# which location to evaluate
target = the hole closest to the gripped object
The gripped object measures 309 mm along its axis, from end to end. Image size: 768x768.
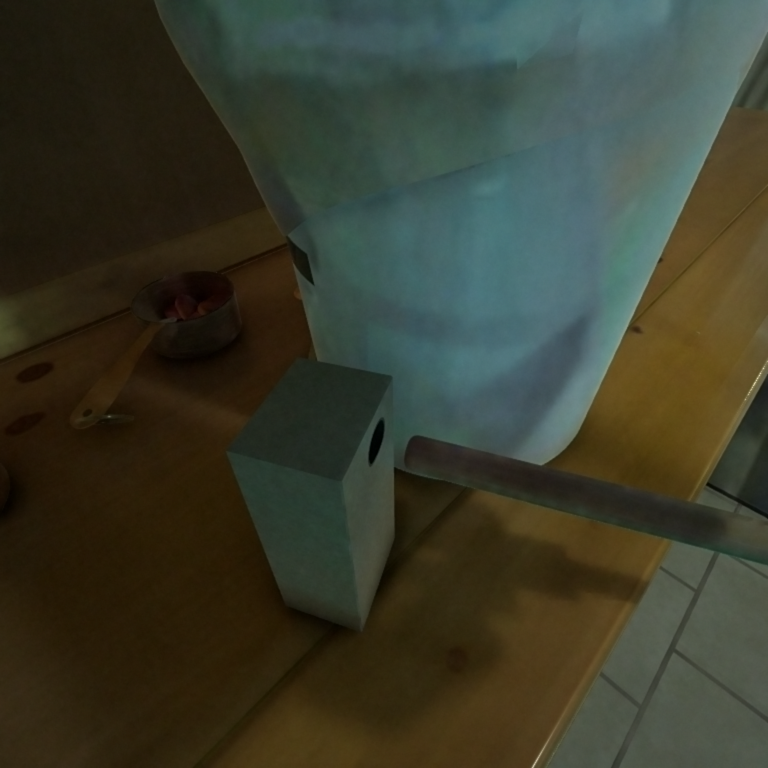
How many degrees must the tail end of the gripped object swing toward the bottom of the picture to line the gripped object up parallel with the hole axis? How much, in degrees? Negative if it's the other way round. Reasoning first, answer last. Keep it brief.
Leading end at (405, 450)
50 mm back along its center line: (568, 490)
If it were straight, that would be at (573, 491)
The difference has a component of 0.5 px toward the bottom of the picture
At about 3.46 px/mm, that's 0.5 / 3.46 = 0.1 mm
Its tail end leans asin(0.1 / 50) = 0° that way
Answer: 0

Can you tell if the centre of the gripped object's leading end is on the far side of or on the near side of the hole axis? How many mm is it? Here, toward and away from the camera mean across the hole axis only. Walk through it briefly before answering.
Leading end at (405, 450), hole at (376, 441)
Gap along the axis ≈ 9.8 mm
Pushed straight in, it lands at (376, 443)
Its miss has a component of 0.0 px to the near side
Scale that way ≈ 0.75 px/mm
Offset = 0.0 / 0.75 = 0.0 mm
Answer: 0.0 mm

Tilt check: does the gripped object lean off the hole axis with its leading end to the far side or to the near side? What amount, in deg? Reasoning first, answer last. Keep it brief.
Leading end at (405, 450)
50 mm back along its center line: (568, 490)
If it were straight, that would be at (573, 491)
The difference has a component of 3.2 px to the far side
At about 0.64 px/mm, that's 3.2 / 0.64 = 5.0 mm
Its tail end leans asin(5.0 / 50) = 6° that way, so its leading end points to the near side
Answer: near side, 6°

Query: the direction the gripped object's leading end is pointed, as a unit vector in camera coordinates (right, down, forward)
[-0.96, -0.21, 0.16]
